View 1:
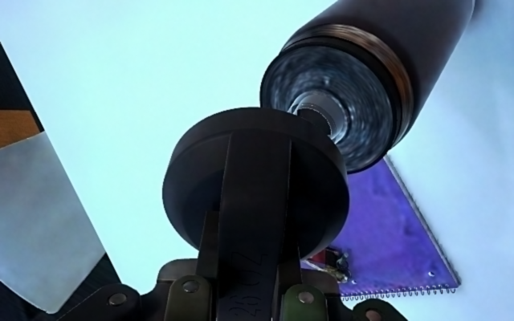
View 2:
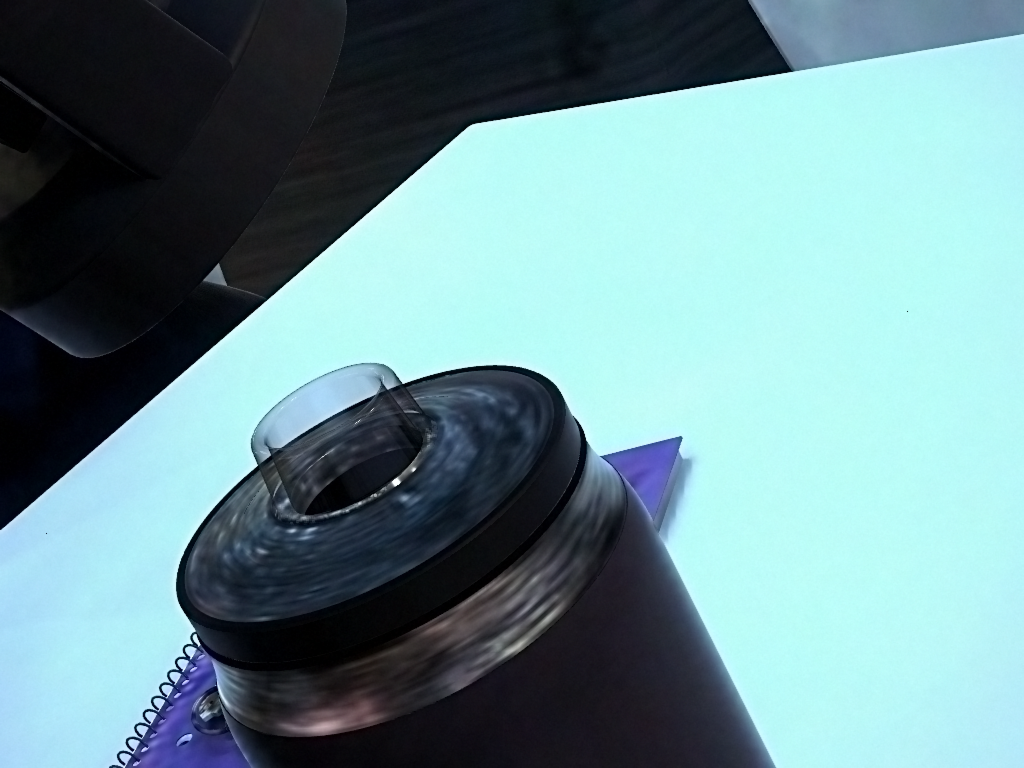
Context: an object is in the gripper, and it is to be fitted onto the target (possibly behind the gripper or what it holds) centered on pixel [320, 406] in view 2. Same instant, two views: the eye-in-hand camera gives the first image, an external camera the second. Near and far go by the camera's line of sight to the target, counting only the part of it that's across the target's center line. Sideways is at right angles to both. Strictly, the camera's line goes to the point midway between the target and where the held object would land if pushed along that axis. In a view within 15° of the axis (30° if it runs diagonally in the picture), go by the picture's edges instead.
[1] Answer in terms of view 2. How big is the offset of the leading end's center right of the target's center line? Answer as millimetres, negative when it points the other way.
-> 2.2
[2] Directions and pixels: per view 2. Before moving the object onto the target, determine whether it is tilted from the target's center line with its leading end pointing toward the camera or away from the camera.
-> away
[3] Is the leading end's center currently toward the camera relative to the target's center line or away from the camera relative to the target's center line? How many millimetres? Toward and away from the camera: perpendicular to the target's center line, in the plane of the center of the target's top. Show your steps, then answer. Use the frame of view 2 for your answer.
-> View 2: leading end at [197, 161], target at [320, 406]
View 1: leading end at [257, 182], target at [309, 129]
Let g be the gap along the axis, d the offset away from view 2's camera, and s the offset to the right in view 2
s ≈ 2.2 mm
In view 2 it looks 45.1 mm out along the axis: 0.93 g + 0.37 d = 45.1
In view 1 it looks 31.3 mm out along the axis: 0.61 g + 0.77 d + 0.17 s = 31.3
Solving: g = 47.5 mm, d = 2.5 mm
So: away, 2.5 mm
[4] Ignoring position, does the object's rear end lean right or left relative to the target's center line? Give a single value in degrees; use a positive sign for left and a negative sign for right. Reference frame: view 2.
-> 25
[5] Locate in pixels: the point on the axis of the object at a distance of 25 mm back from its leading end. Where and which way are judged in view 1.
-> [252, 224]
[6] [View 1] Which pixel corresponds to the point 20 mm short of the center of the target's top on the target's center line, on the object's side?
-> [291, 149]
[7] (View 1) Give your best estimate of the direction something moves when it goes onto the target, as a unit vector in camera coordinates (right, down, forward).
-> [0.49, -0.51, 0.71]
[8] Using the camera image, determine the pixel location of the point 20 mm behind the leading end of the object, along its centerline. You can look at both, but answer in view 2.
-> [97, 92]
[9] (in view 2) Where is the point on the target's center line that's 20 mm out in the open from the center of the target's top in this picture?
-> [266, 310]
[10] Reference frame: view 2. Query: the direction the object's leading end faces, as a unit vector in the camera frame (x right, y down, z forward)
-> [0.72, 0.50, 0.49]
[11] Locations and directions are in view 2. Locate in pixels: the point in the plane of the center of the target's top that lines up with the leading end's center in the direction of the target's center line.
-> [329, 395]
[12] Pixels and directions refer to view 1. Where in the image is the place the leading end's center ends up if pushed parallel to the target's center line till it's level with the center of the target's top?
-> [303, 130]
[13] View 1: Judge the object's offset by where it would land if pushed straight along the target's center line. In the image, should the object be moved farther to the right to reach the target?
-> Yes
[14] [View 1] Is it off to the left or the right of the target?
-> left
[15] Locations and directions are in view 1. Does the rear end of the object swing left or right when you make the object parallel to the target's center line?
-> left
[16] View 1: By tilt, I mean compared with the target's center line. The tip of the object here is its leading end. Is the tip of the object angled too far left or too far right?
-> Too far left
